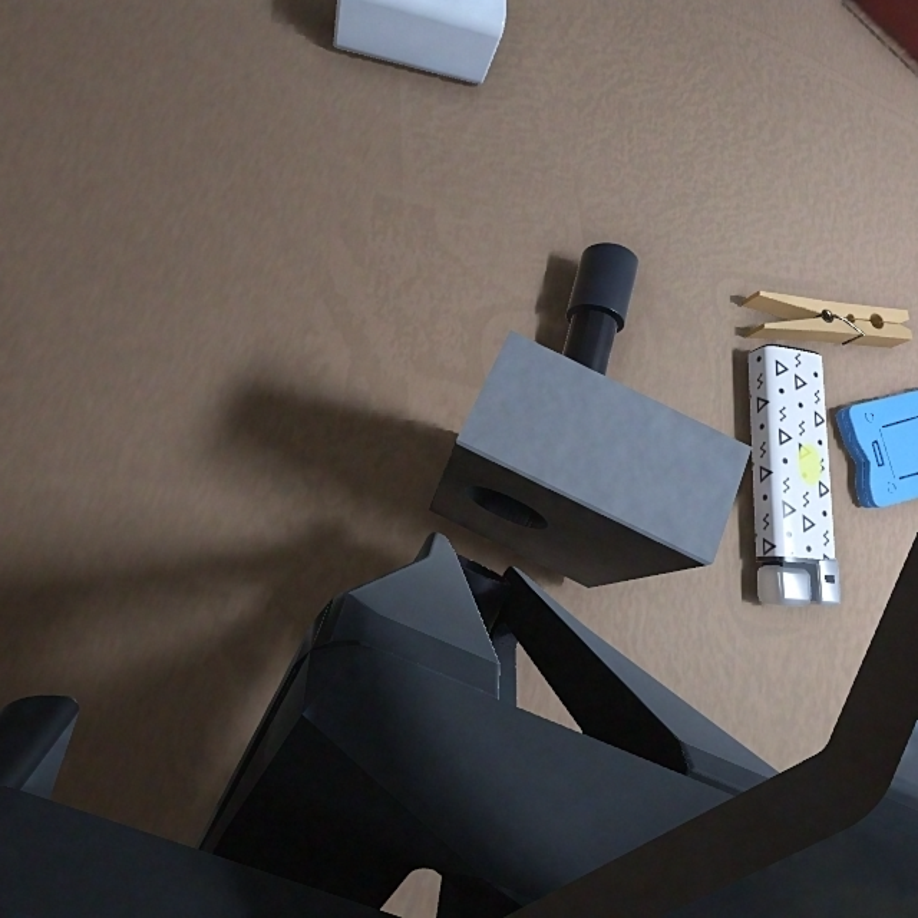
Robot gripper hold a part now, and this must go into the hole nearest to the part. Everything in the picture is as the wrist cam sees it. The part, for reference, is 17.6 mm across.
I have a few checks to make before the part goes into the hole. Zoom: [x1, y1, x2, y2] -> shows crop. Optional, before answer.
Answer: [390, 450, 560, 620]
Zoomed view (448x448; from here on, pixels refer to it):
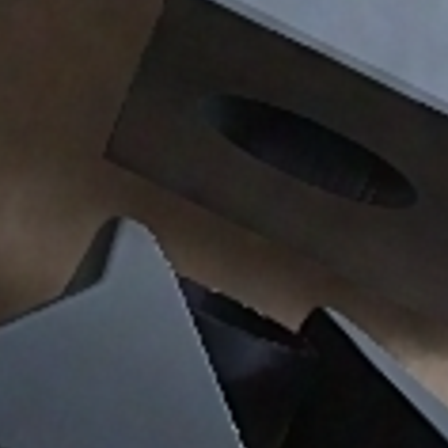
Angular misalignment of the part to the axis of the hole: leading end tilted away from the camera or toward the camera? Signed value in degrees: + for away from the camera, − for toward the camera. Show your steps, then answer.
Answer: If it were straight, the part would be seen about 82° from end-on
It's seen about 97° from end-on
Its tail end leans 97 - 82 = 15° away from the camera, so its leading end points toward the camera
Answer: -15
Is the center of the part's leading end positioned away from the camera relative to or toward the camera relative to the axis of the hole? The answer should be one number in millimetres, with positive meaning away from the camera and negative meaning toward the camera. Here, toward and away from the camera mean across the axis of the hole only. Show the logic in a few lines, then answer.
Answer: Leading end at (225, 309), hole at (306, 152)
Gap along the axis ≈ 12.7 mm
Pushed straight in, it lands at (286, 175)
Its miss has a component of 28.5 px away from the camera
Scale that way ≈ 2.89 px/mm
Offset = 28.5 / 2.89 = 9.9 mm
Answer: +9.9
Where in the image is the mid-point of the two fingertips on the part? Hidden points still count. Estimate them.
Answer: (195, 321)
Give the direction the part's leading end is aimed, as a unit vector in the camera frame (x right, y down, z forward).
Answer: [0.42, -0.91, 0.02]
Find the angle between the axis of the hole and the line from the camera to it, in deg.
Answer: 76
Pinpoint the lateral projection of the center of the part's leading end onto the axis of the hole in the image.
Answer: (241, 295)
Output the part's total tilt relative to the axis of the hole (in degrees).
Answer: 16
